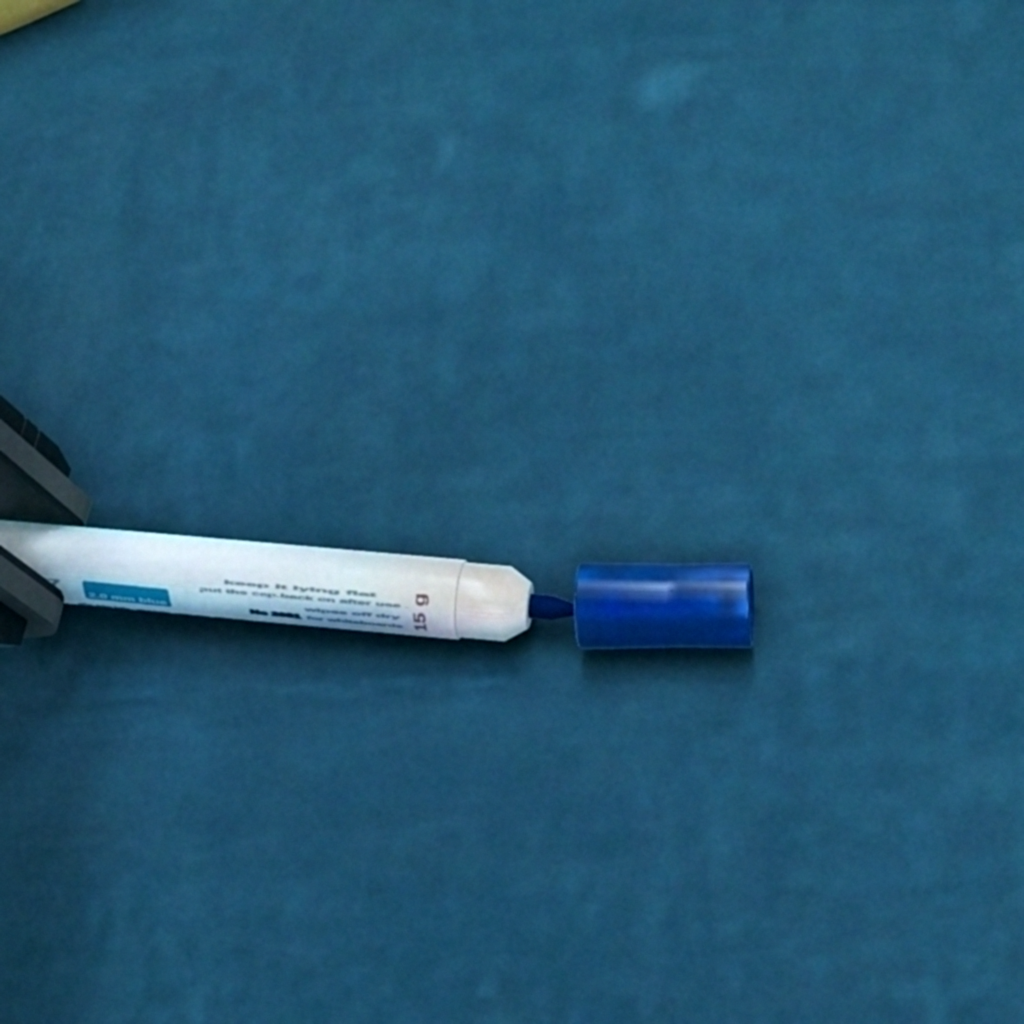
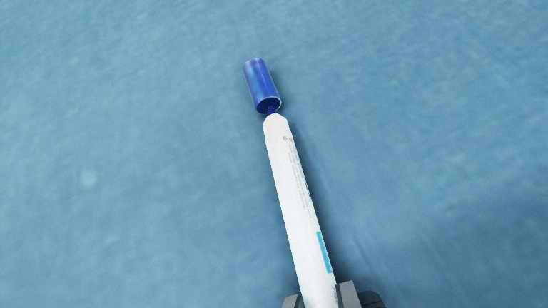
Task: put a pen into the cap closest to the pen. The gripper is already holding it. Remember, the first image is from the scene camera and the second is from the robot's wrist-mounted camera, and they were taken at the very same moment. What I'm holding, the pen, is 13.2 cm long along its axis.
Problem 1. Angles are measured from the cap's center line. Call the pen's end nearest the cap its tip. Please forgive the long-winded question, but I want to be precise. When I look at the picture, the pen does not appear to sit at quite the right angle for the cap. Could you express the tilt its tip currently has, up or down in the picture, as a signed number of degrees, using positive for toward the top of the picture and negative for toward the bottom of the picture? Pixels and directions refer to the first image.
-5°
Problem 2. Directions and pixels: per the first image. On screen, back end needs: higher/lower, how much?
Lower, 5°
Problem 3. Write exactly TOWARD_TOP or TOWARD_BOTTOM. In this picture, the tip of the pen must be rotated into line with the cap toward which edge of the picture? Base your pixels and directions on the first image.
TOWARD_TOP
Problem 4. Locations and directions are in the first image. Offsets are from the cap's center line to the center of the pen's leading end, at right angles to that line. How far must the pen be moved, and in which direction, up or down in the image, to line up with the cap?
1 mm up
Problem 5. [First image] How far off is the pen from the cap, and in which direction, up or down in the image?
1 mm down
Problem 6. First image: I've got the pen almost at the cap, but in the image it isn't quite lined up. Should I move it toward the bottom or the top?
top
